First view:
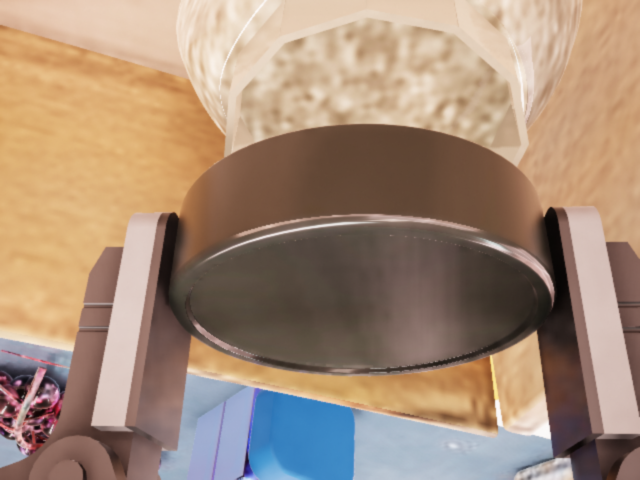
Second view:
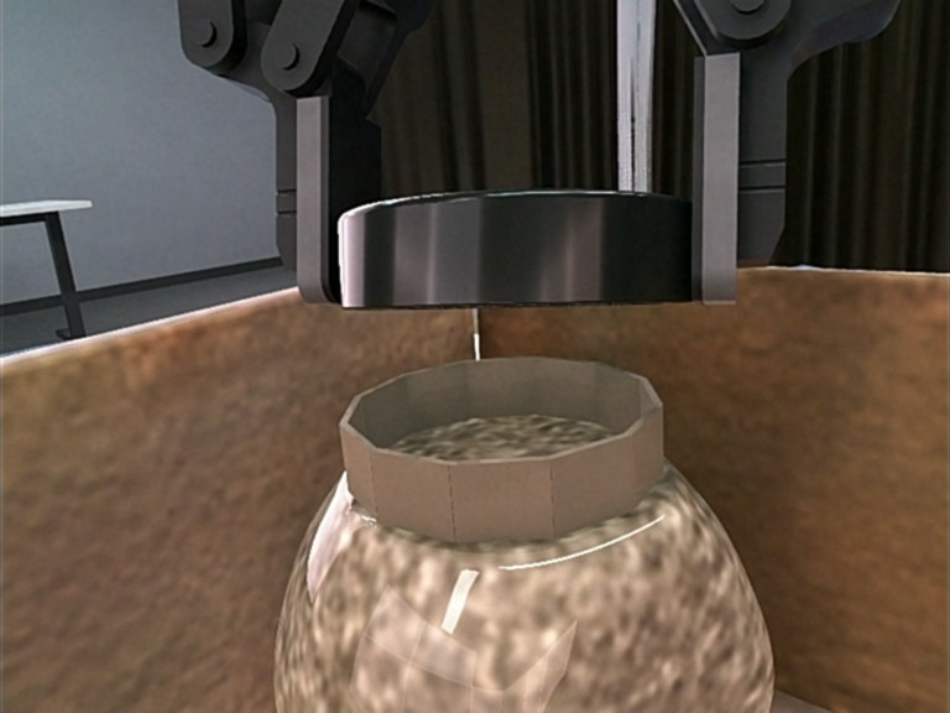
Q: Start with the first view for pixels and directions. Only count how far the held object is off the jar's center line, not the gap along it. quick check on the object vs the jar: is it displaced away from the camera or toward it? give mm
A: away from the camera, 7.0 mm

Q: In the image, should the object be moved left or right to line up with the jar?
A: Right

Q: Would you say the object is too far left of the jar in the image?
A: Yes

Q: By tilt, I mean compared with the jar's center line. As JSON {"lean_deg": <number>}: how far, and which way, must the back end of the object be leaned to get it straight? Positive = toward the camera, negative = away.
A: {"lean_deg": 13}

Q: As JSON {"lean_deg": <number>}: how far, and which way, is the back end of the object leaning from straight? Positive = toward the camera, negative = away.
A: {"lean_deg": -13}

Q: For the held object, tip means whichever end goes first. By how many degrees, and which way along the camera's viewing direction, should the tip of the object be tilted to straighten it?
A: 13° away from the camera
